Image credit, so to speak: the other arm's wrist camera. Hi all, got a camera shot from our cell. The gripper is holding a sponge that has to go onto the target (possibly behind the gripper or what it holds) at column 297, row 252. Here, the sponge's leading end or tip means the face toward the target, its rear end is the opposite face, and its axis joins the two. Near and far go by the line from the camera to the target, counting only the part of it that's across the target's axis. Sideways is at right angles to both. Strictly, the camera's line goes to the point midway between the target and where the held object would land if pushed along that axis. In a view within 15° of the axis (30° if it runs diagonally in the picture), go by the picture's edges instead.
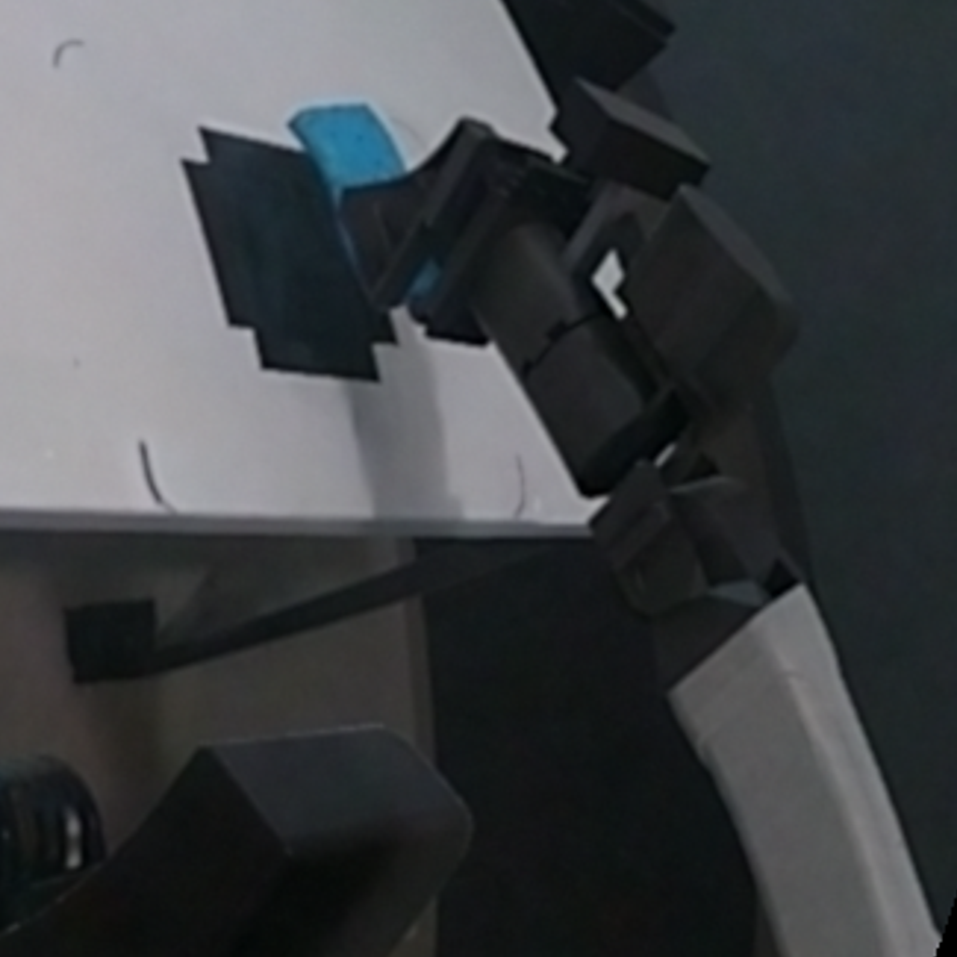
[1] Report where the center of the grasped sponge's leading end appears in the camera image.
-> (365, 210)
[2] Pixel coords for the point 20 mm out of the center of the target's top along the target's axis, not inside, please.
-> (318, 234)
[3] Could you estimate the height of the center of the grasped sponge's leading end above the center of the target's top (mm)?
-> 60.5 mm
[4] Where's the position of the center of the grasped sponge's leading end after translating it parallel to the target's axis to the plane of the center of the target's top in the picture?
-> (298, 264)
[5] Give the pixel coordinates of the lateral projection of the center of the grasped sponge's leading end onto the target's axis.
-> (362, 197)
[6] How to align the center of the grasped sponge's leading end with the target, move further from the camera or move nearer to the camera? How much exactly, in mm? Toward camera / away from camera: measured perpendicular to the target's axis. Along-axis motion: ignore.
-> Hard to tell from this view: probably between 3.0 mm nearer and 10.0 mm further. I'd look again from closer, or from another side.
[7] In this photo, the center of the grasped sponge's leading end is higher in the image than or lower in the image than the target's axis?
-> Lower
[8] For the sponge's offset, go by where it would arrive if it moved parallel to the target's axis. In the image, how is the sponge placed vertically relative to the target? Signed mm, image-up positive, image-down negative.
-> -6.1 mm
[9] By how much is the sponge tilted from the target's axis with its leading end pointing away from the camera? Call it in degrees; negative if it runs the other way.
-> 0
